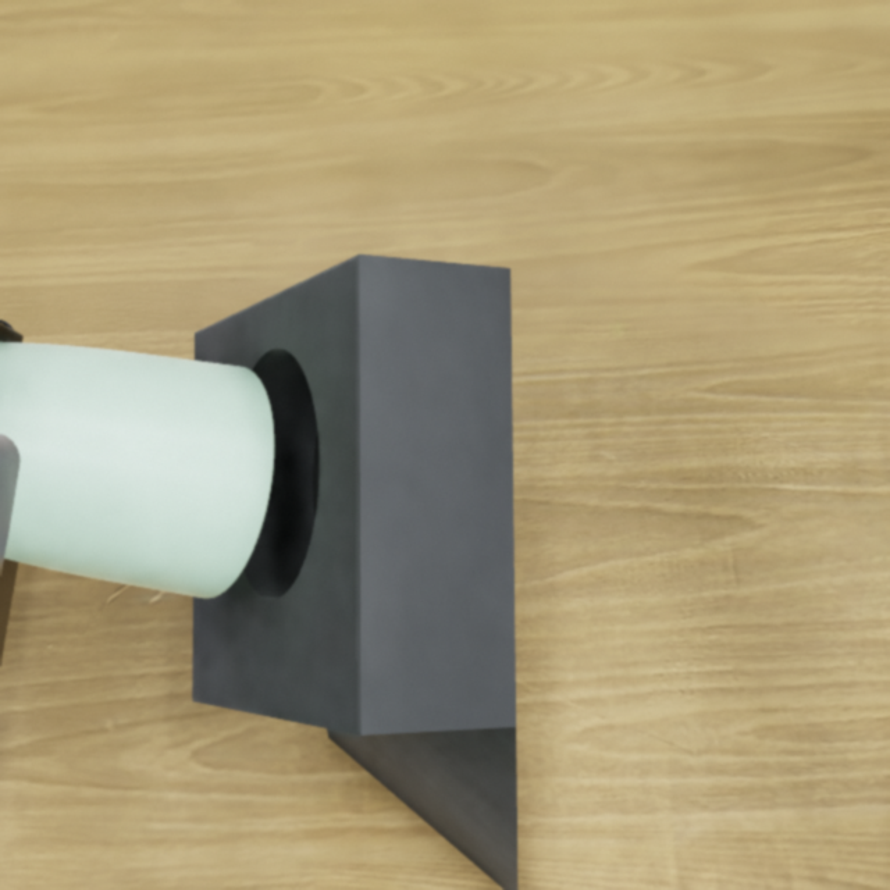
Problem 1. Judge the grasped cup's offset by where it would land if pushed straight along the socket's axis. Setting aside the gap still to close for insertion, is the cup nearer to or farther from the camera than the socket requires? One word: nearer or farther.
farther

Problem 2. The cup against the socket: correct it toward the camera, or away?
toward the camera

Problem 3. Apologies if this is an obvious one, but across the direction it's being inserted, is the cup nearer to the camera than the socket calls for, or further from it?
further

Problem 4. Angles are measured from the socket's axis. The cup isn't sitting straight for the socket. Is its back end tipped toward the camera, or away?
Toward

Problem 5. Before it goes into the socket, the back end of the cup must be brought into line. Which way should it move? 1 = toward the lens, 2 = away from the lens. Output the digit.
2

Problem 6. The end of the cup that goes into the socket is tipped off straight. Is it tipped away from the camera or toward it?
away

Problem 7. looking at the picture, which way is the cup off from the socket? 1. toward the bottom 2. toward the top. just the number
1

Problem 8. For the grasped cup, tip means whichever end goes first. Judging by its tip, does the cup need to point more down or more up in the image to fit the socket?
up

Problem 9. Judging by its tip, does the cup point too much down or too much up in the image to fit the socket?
down
